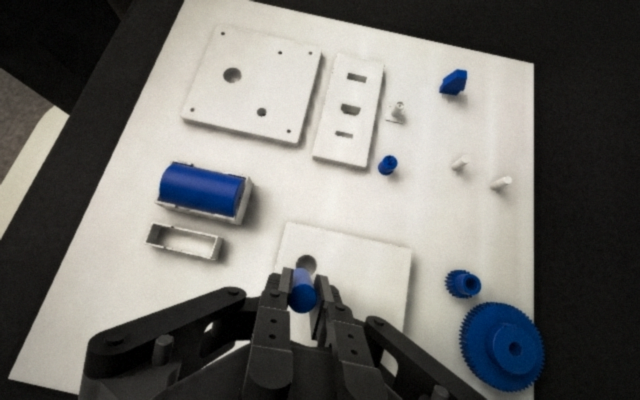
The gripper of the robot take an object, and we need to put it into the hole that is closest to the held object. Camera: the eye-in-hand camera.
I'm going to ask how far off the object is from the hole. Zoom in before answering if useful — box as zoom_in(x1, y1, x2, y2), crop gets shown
zoom_in(240, 230, 340, 330)
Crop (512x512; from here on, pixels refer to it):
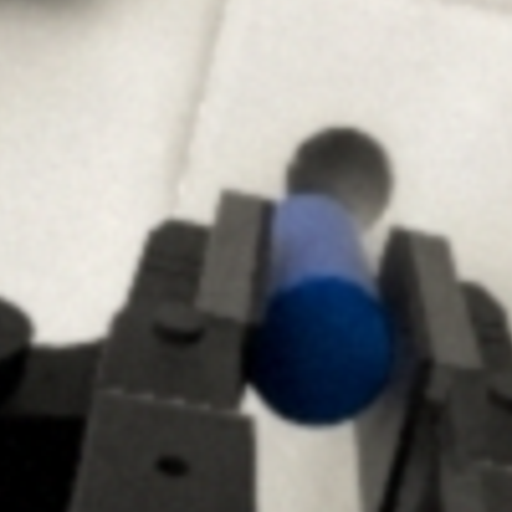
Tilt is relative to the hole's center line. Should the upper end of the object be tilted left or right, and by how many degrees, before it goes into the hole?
Left, 3 degrees
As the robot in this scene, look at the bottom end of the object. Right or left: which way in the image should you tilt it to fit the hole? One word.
right
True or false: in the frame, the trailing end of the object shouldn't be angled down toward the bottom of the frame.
True
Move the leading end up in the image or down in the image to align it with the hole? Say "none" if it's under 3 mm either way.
up
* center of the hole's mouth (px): (341, 183)
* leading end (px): (306, 250)
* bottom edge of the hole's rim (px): (340, 241)
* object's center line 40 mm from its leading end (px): (316, 328)
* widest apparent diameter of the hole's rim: 113 px
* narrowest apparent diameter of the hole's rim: 109 px
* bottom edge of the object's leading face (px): (304, 308)
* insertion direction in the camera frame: [-0.06, 0.27, 0.96]
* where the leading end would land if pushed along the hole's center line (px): (307, 250)
